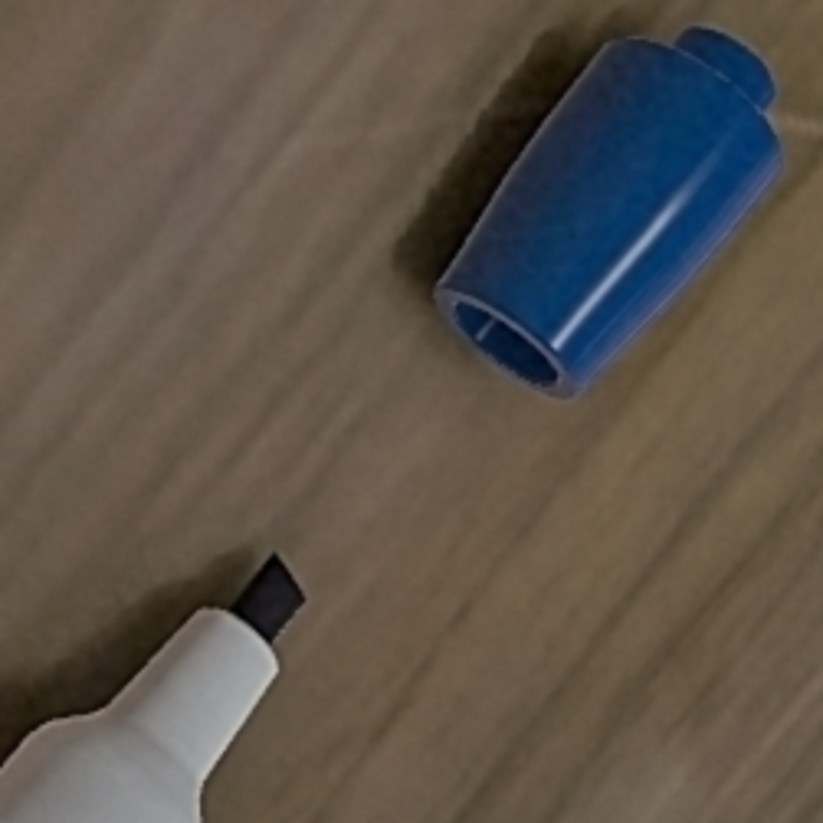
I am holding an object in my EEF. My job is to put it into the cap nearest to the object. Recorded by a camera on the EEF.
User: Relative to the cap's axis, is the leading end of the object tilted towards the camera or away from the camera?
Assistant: Away
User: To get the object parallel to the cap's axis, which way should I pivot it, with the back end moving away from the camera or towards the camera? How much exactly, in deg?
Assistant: 17 deg away
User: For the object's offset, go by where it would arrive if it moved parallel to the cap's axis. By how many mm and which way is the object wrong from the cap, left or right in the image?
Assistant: 3.0 mm left
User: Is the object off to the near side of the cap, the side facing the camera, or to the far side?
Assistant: far
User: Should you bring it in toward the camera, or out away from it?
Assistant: In toward the camera
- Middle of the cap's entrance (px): (504, 344)
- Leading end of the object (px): (289, 560)
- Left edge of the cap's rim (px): (454, 306)
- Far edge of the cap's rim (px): (494, 357)
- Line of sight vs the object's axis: 68 deg
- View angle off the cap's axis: 76 deg
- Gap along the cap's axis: 24.6 mm
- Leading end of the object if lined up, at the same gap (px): (319, 578)
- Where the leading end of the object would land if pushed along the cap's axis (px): (470, 331)
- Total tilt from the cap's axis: 17 deg
